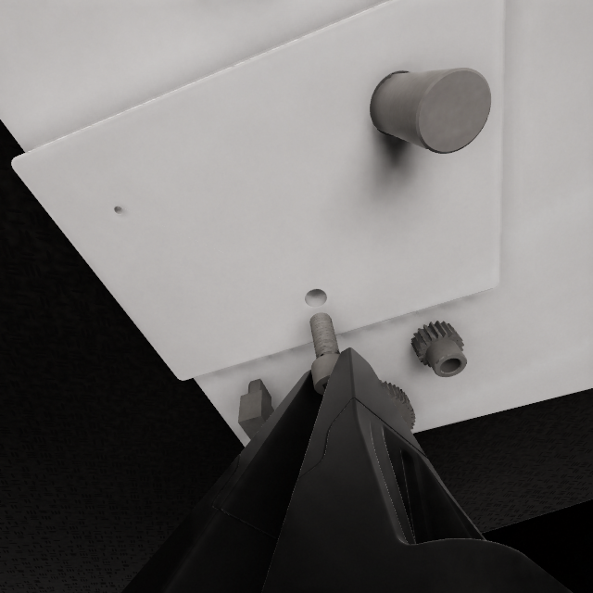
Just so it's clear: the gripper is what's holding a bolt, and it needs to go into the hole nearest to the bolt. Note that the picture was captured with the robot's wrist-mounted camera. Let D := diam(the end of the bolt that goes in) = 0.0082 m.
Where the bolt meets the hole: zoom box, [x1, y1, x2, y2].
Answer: [230, 250, 370, 390]
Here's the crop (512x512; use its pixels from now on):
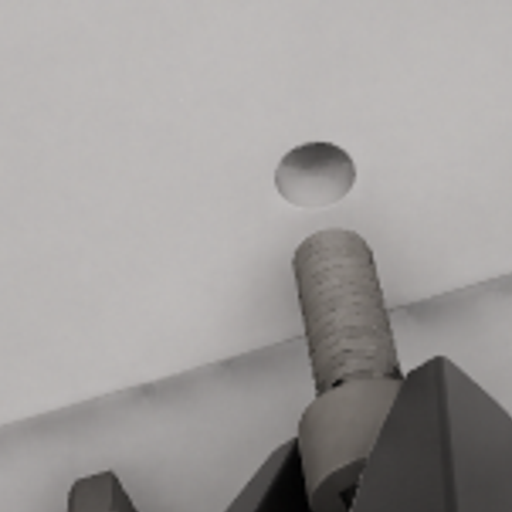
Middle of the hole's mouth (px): (315, 177)
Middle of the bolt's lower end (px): (331, 256)
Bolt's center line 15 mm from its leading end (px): (356, 372)
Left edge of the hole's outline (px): (276, 185)
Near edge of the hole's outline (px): (308, 144)
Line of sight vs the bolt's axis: 48°
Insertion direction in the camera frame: [-0.07, -0.54, 0.84]
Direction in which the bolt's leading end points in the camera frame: [-0.10, -0.67, 0.73]
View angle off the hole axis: 34°
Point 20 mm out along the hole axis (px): (338, 287)
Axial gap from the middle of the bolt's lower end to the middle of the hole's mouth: 14.9 mm
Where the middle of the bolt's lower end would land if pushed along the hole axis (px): (315, 177)
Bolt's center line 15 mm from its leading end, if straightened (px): (352, 354)
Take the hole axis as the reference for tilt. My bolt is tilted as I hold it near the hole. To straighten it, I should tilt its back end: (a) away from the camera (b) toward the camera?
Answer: b
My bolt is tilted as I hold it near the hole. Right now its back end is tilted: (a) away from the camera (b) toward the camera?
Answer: a
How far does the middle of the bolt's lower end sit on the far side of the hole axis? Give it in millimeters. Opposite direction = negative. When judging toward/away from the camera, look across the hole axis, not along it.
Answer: 0.0
